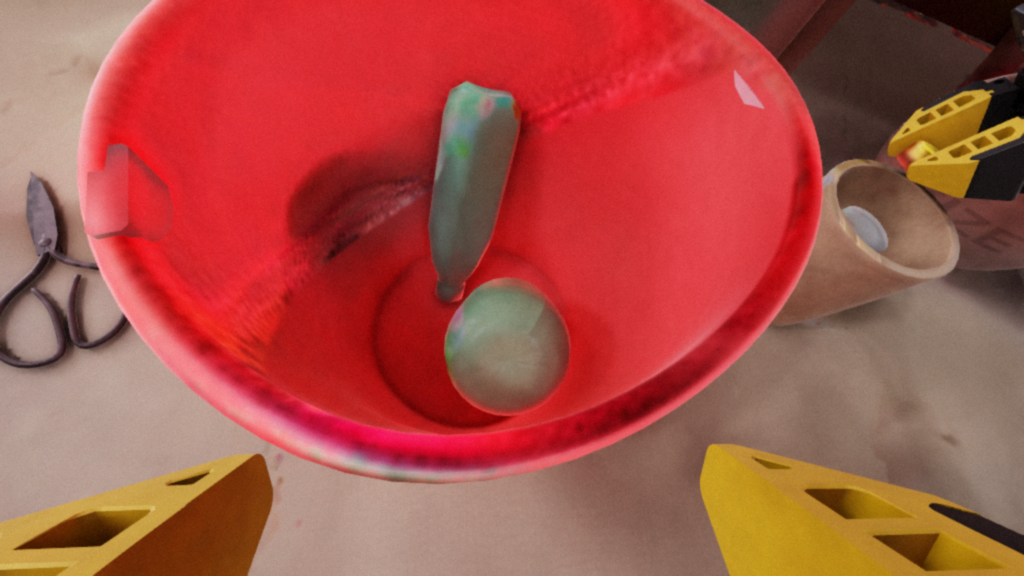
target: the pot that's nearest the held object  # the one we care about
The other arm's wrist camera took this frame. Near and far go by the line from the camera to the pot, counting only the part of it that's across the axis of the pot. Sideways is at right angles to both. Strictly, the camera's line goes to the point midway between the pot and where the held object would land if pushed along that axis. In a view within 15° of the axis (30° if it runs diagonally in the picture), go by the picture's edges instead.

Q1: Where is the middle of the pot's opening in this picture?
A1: (894, 214)
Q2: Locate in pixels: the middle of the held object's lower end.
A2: (911, 167)
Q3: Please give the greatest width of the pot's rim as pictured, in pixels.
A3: 135
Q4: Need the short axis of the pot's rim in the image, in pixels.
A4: 76
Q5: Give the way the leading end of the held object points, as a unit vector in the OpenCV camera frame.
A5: [-0.33, 0.50, 0.80]
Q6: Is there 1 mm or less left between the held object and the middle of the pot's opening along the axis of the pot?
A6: no
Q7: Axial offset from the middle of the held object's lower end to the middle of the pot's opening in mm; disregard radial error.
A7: 29 mm
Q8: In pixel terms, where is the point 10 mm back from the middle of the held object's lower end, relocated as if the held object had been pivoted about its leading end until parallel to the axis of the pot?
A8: (923, 159)
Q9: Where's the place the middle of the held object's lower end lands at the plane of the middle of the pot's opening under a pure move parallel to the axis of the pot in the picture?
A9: (878, 187)
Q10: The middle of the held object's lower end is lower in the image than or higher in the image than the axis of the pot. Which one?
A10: higher
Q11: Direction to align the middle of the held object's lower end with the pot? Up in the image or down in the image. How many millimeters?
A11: 27 mm down
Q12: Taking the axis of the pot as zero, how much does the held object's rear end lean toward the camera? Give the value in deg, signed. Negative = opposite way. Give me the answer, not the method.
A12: -13
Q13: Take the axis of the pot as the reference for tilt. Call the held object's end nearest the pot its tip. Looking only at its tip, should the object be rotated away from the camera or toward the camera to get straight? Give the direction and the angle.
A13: Away from the camera, 13°
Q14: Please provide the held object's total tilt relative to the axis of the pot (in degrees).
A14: 13
